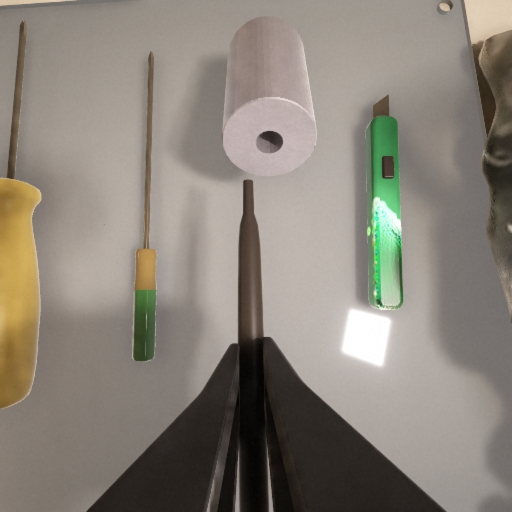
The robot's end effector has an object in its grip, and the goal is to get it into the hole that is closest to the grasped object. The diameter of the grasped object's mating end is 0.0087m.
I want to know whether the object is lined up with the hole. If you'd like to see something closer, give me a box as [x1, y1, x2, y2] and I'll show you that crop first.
[160, 90, 330, 260]
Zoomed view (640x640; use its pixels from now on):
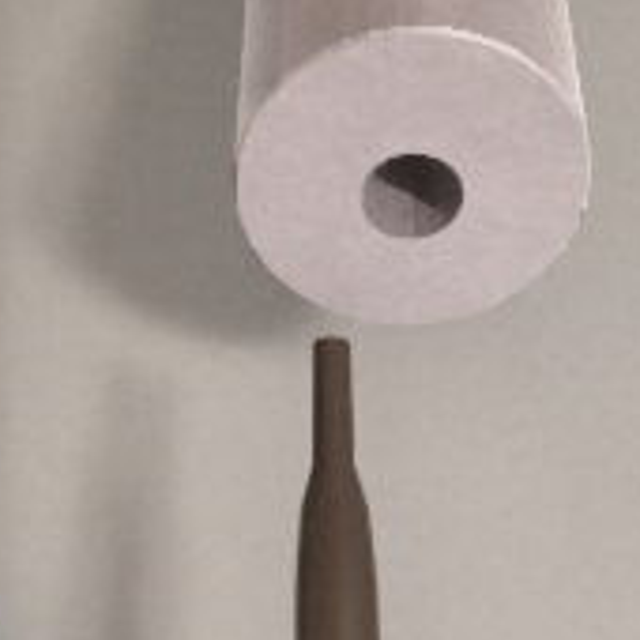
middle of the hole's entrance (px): (411, 197)
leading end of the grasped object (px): (331, 345)
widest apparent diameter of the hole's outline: 104 px
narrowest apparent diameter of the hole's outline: 84 px
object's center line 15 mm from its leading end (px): (334, 483)
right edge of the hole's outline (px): (463, 196)
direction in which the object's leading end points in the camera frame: [-0.02, -0.98, 0.21]
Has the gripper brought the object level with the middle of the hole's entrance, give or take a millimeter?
no
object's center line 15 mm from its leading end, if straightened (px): (330, 460)
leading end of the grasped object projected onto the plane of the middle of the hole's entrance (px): (332, 257)
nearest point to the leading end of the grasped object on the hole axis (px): (415, 287)
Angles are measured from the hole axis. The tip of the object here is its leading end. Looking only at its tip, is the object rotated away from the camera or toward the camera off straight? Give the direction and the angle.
Toward the camera, 18°
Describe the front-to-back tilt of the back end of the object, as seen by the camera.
Leaning away from the camera
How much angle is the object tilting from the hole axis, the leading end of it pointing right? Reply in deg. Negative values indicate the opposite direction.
-1
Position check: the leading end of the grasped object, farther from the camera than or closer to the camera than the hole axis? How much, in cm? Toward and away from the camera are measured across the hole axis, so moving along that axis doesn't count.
0.77 cm farther
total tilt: 18°
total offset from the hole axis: 1.14 cm
